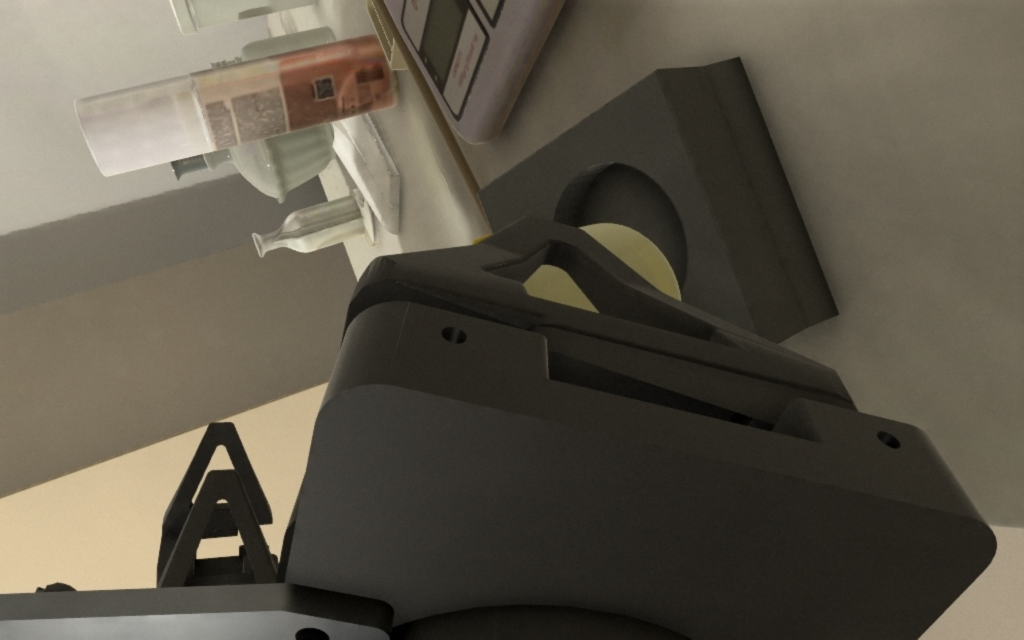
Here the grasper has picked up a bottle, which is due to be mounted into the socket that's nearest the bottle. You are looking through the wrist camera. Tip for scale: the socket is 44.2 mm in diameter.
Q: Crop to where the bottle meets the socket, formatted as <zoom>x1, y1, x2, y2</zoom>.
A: <zoom>440, 150, 860, 570</zoom>
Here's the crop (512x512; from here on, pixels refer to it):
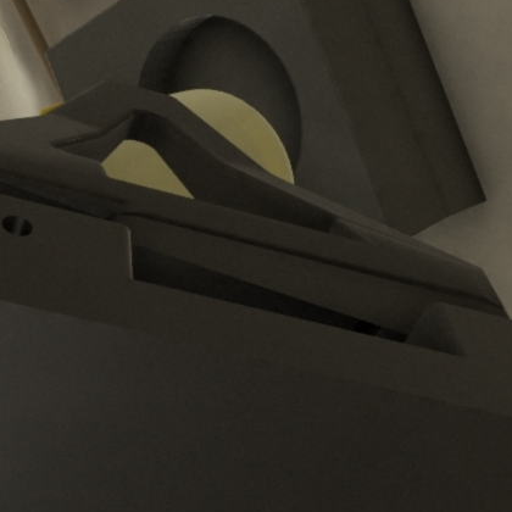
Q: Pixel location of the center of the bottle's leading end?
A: (214,182)
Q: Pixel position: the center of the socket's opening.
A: (212,120)
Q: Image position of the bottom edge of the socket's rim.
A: (245,218)
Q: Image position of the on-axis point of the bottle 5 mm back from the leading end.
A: (200,187)
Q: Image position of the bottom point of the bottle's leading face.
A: (244,271)
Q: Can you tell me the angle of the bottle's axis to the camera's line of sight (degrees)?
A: 37°
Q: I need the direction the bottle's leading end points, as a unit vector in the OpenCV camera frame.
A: [0.67, -0.23, 0.70]
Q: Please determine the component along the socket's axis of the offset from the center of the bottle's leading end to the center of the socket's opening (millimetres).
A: 6.0 mm
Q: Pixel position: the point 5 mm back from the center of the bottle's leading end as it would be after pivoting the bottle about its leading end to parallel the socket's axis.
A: (199,188)
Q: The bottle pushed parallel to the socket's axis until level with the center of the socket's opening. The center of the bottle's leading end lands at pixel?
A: (232,176)
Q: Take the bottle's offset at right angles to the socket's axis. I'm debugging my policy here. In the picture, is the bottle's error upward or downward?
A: Downward
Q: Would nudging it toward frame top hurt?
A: No
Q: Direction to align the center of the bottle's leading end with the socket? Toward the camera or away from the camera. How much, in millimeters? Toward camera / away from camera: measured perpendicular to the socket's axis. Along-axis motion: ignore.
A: away, 0.3 mm
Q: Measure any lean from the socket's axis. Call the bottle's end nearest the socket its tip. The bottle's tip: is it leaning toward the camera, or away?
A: away
